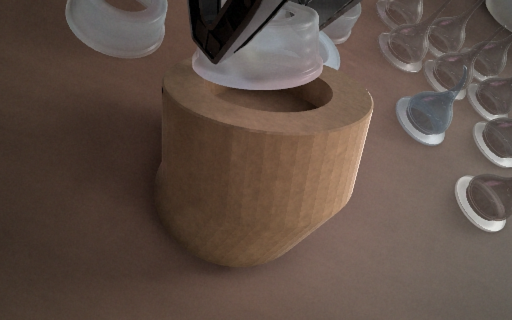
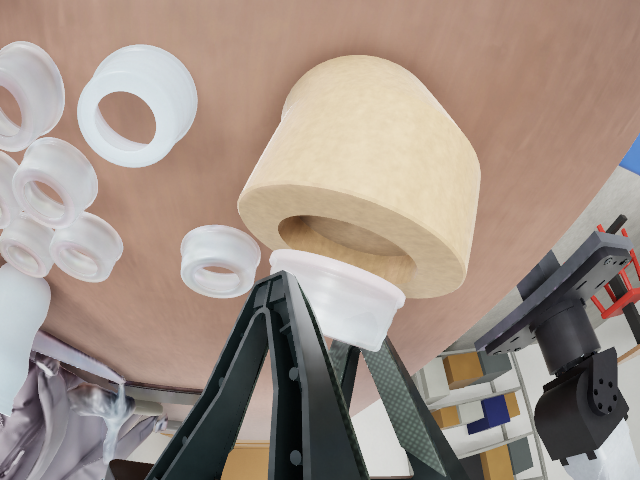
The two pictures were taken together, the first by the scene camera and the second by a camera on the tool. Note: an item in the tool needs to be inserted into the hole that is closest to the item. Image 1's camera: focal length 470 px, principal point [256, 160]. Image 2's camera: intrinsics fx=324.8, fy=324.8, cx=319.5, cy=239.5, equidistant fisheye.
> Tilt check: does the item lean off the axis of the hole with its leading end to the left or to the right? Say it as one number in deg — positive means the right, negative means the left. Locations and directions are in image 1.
4.1
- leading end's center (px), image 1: [257, 65]
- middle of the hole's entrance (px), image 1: [268, 84]
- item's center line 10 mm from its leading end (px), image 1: [258, 36]
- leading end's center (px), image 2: [337, 278]
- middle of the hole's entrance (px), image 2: [346, 254]
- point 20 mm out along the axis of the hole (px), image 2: [324, 315]
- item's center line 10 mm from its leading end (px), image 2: [327, 307]
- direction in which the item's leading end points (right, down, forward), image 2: [0.33, -0.90, 0.28]
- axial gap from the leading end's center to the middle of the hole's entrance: 7 mm
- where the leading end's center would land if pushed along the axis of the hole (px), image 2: [344, 259]
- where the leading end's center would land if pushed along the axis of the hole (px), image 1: [255, 83]
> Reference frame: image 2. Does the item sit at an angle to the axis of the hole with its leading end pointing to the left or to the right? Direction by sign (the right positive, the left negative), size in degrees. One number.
-0.7
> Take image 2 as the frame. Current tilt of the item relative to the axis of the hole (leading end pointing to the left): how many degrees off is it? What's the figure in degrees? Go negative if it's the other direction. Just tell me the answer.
0.7
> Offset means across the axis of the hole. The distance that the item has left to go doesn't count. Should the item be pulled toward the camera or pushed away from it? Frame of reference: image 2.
pulled
